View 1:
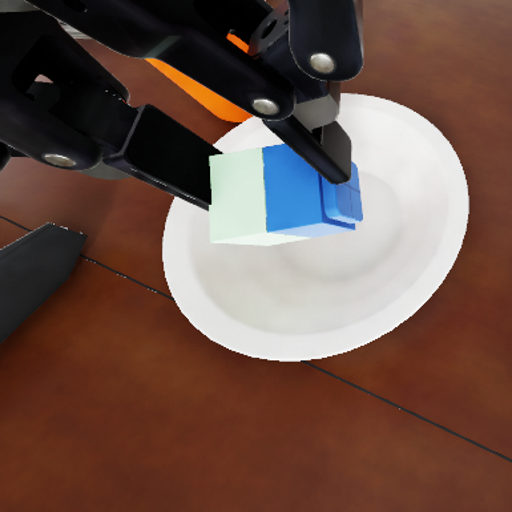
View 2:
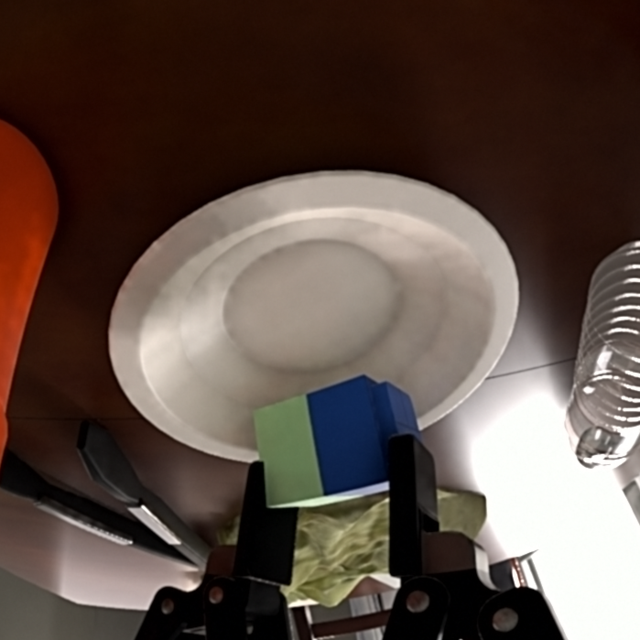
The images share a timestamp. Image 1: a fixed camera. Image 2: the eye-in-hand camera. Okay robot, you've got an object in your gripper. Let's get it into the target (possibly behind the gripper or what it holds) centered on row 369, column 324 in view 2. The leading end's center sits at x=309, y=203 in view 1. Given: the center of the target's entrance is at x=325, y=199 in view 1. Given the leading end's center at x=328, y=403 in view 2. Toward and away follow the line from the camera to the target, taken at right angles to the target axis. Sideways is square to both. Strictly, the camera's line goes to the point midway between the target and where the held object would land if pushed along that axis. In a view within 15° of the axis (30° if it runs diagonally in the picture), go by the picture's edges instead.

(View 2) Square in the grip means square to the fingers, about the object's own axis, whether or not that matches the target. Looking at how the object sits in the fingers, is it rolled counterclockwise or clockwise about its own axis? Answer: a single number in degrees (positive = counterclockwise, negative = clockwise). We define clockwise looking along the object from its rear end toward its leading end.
-2
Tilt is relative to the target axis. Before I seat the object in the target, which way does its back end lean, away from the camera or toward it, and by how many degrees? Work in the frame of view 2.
Away from the camera, by 17 degrees.
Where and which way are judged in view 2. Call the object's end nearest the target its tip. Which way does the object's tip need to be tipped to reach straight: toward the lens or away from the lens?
Away from the lens, by 17°.
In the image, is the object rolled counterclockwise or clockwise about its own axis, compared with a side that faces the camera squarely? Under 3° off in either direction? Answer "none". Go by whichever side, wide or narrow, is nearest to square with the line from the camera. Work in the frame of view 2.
counterclockwise
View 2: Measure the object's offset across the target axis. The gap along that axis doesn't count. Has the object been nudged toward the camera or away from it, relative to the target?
Away from it
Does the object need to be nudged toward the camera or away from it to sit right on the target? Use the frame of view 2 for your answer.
Toward it
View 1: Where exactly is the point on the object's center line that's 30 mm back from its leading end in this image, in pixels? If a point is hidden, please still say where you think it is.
x=266, y=189
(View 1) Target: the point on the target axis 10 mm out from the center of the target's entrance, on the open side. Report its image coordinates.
x=318, y=189
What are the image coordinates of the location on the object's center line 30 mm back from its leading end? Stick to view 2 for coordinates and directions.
x=346, y=492
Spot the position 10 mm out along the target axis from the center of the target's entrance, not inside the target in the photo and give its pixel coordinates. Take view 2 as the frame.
x=330, y=393
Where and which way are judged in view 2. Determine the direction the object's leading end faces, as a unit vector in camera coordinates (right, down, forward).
[-0.16, -0.81, 0.57]
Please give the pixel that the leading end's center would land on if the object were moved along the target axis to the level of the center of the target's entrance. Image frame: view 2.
x=324, y=381
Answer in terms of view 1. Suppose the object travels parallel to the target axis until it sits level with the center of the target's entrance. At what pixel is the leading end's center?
x=317, y=211
